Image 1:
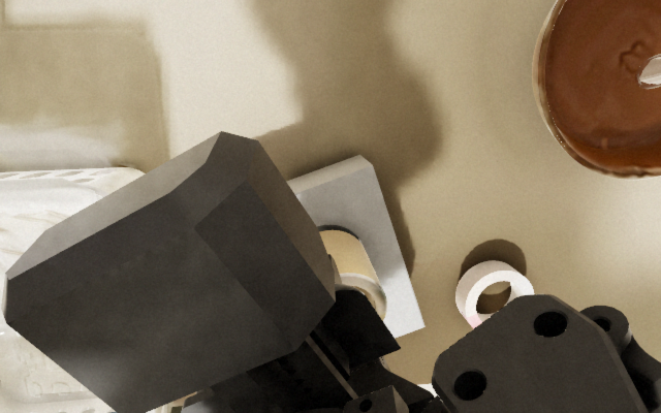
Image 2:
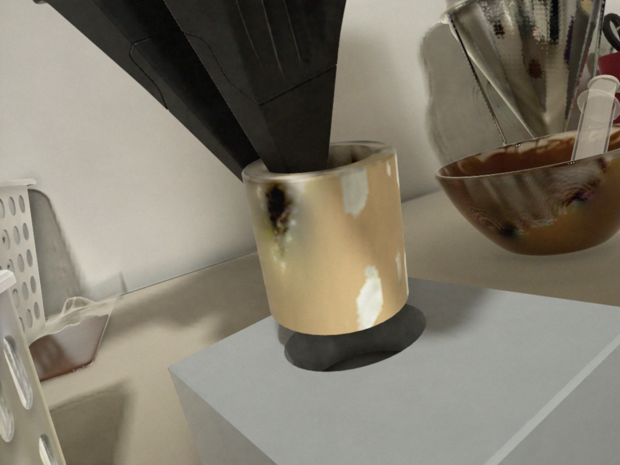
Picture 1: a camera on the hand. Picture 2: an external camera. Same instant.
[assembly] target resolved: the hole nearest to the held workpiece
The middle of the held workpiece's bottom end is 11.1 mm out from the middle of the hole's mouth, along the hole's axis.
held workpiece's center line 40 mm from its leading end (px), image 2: (317, 158)
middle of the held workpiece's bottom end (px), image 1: (329, 264)
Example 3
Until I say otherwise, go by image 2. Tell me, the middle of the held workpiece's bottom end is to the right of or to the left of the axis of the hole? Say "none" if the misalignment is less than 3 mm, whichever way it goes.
none
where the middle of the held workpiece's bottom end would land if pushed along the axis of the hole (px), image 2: (347, 330)
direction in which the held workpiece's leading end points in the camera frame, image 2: [0.15, 0.92, 0.35]
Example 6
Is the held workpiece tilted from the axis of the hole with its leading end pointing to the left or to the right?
left
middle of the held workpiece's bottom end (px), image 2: (338, 295)
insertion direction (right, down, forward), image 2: [0.26, 0.95, 0.20]
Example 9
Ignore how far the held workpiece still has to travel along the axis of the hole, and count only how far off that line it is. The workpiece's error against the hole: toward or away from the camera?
Away
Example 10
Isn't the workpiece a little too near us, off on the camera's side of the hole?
No
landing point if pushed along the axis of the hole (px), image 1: (326, 256)
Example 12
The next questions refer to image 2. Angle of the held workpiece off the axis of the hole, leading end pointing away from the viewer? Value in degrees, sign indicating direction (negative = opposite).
9.3
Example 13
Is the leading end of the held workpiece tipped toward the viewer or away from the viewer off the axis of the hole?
away
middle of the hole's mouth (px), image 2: (353, 332)
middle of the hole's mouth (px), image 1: (328, 261)
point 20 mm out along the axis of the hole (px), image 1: (332, 275)
